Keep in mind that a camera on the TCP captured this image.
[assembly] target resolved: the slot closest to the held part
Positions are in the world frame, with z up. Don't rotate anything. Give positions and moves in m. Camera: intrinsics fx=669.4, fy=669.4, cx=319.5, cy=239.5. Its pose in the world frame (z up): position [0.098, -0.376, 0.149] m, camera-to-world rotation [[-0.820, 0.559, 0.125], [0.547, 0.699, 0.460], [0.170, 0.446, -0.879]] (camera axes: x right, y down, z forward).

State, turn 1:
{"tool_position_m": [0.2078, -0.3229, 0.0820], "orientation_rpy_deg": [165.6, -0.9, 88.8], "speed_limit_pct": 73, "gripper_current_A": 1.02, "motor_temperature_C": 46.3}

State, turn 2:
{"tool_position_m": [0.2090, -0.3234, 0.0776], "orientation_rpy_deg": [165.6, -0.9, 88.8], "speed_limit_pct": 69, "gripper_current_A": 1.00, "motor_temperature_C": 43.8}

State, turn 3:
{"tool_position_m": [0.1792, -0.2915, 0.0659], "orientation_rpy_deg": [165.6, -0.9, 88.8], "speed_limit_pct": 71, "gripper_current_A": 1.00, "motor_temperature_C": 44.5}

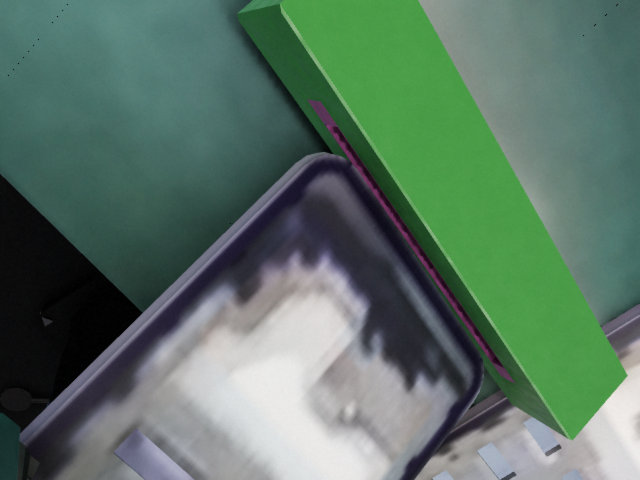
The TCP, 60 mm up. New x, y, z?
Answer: [0.1792, -0.2915, 0.1259]
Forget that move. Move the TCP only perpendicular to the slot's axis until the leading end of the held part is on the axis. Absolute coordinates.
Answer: [0.1794, -0.2917, 0.0655]
